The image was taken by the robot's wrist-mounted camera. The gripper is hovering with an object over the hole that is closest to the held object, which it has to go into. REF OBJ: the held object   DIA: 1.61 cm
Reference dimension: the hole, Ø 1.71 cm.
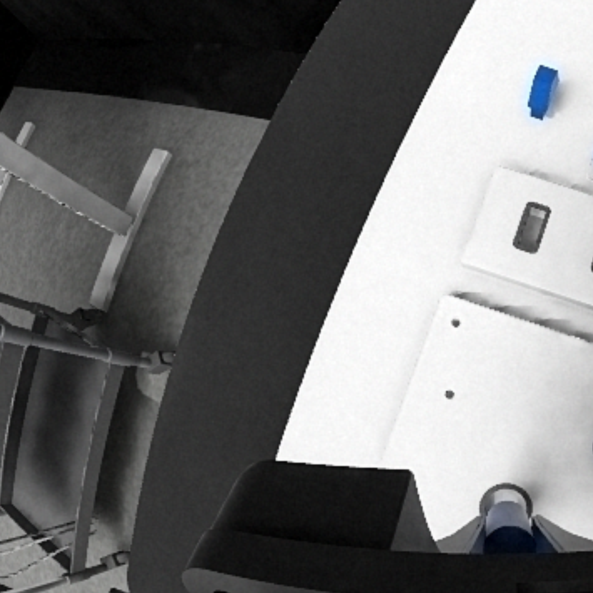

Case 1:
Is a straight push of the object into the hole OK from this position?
Not yet. Shift the object 2.4 mm toward the top of the picture. Then push it straight in.

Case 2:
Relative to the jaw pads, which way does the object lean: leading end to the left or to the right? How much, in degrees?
0.0°
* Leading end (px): (507, 520)
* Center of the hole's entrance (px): (505, 508)
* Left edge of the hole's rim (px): (484, 508)
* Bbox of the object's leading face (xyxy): [486, 500, 527, 539]
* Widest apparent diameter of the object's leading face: 42 px
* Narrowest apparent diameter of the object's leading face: 39 px

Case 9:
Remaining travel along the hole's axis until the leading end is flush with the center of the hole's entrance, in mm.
Unclear when looking along the axis: roughly 0 to 20 mm. A look from the side would settle it.
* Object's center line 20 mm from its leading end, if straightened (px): (508, 532)
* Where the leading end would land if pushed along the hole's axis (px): (506, 514)
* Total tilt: 2.0°
